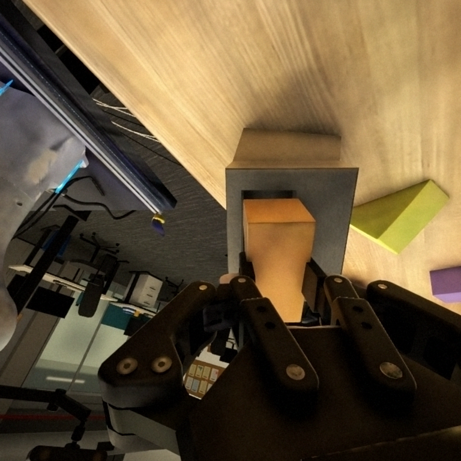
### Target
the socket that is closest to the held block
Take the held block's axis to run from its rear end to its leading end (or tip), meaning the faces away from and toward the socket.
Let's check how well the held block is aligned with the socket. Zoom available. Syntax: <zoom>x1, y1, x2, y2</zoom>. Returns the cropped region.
<zoom>210, 140, 410, 340</zoom>
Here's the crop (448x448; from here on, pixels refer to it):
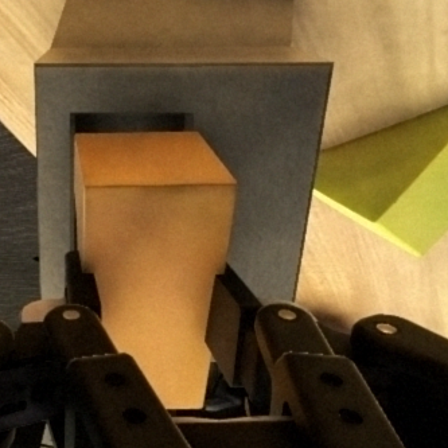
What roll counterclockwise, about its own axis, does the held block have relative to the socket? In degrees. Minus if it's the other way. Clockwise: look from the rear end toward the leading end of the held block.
-1
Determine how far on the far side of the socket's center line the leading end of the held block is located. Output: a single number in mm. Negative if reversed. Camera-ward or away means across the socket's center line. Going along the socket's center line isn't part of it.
+2.1
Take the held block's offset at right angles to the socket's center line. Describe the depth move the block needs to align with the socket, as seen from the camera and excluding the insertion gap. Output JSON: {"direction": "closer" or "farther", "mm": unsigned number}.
{"direction": "closer", "mm": 2.1}
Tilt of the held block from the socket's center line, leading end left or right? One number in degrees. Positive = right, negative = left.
-7
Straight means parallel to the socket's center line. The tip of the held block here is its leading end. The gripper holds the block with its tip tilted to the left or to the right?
The tip is tilted to the left.
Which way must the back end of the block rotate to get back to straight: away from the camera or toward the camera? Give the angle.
Toward the camera, 6°
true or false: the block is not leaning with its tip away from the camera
true
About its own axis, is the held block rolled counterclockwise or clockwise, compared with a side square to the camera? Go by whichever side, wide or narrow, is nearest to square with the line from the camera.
clockwise
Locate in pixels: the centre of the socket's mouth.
[126, 224]
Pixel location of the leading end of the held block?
[128, 238]
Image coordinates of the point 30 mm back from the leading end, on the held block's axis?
[144, 292]
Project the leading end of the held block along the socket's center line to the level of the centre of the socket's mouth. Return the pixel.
[128, 229]
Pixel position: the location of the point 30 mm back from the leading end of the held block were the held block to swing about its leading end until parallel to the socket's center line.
[130, 283]
